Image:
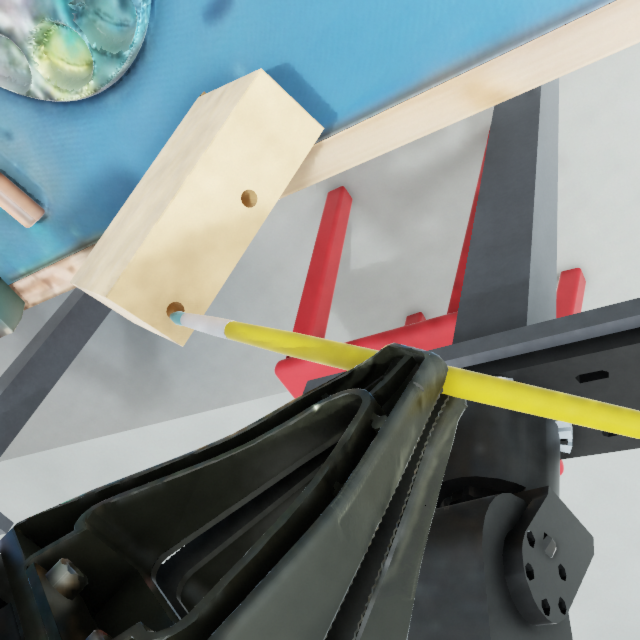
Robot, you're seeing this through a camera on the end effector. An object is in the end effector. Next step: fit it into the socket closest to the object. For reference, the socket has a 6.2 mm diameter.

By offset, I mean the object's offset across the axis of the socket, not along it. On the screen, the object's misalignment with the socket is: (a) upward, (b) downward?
(b) downward

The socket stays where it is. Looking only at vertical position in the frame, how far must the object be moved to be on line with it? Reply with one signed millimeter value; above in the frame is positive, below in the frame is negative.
+2.0 mm

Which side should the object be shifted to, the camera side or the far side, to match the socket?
The far side, 1.4 mm.

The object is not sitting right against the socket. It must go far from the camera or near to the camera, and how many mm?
Far from the camera, by 1.4 mm.

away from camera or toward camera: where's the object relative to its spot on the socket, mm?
toward camera, 1.4 mm

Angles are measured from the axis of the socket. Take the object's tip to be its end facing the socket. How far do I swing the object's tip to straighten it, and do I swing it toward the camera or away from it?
3°, away from the camera

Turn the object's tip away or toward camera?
away

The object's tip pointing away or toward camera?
toward

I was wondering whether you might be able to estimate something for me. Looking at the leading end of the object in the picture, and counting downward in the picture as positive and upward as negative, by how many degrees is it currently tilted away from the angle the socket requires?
+3°
